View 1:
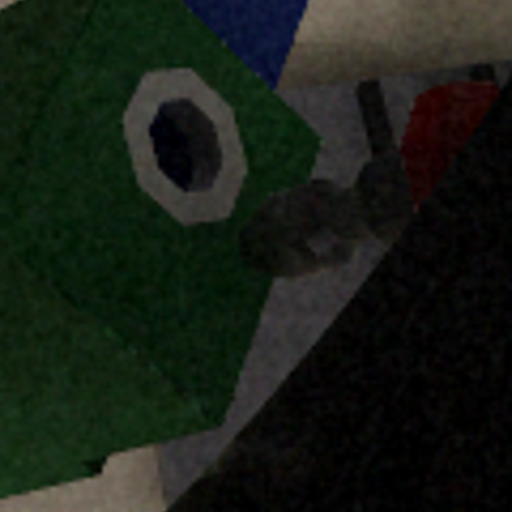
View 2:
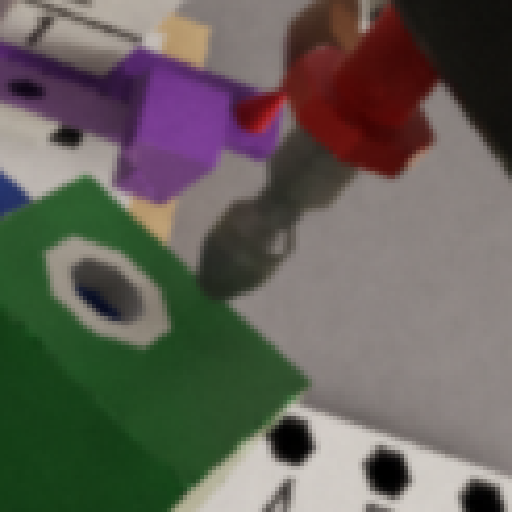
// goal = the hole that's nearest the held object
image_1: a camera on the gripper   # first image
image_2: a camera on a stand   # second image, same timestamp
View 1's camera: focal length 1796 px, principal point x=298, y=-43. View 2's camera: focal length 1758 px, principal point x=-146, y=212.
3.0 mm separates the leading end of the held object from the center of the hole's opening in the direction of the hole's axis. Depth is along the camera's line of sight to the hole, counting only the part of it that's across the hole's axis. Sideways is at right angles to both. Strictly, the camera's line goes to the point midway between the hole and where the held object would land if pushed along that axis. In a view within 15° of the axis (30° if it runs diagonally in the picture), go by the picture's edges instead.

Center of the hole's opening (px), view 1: x=185, y=145
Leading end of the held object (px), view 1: x=251, y=248
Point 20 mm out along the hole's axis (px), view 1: x=400, y=61
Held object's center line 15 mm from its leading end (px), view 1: x=417, y=192
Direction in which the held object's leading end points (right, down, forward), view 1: [-0.72, 0.33, 0.61]
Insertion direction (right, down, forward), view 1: [-0.72, 0.33, 0.61]
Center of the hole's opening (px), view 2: x=106, y=291
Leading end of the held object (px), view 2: x=210, y=289
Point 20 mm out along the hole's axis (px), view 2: x=247, y=112
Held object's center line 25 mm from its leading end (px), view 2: x=398, y=61
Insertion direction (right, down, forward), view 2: [-0.43, 0.69, 0.59]
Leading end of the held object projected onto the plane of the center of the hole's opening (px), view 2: x=190, y=313
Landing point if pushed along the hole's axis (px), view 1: x=221, y=258

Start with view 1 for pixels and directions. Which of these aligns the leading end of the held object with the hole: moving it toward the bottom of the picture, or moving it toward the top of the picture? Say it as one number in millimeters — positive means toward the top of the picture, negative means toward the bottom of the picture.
8.2

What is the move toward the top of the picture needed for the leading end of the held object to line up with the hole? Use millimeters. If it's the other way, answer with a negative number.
8.2
